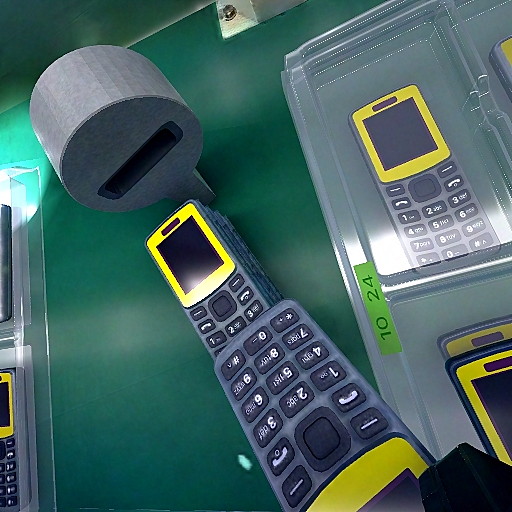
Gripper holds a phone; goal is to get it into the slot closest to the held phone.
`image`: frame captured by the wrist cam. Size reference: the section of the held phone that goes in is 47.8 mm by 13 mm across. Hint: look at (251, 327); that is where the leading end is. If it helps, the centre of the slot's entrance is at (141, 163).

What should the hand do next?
Tilt the phone's tail end 25° further from the camera, pivoting on its leading end. Twist it 9° anticlockwise, as seen from its tail end. Then guide it straight in.
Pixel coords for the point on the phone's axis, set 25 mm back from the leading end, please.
(281, 371)
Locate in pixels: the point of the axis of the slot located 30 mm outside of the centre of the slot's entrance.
(167, 202)
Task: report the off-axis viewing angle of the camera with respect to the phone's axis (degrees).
59
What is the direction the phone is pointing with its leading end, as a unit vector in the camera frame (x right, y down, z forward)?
[-0.50, -0.57, 0.65]
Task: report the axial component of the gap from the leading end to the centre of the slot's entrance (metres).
0.1099
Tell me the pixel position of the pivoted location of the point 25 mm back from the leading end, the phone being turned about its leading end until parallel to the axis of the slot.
(283, 375)
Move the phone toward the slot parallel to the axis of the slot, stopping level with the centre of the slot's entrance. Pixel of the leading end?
(142, 163)
